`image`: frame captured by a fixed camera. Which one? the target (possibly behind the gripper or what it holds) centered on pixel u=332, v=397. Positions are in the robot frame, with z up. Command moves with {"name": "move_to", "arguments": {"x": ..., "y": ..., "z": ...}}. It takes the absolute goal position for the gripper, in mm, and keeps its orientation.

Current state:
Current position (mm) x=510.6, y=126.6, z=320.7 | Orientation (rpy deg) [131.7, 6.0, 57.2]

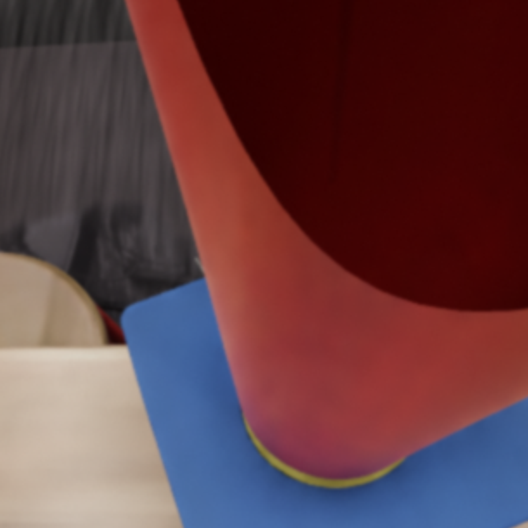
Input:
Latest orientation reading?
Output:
[131.7, 6.0, 57.2]
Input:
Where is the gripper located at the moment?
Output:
x=510.6, y=126.6, z=320.7
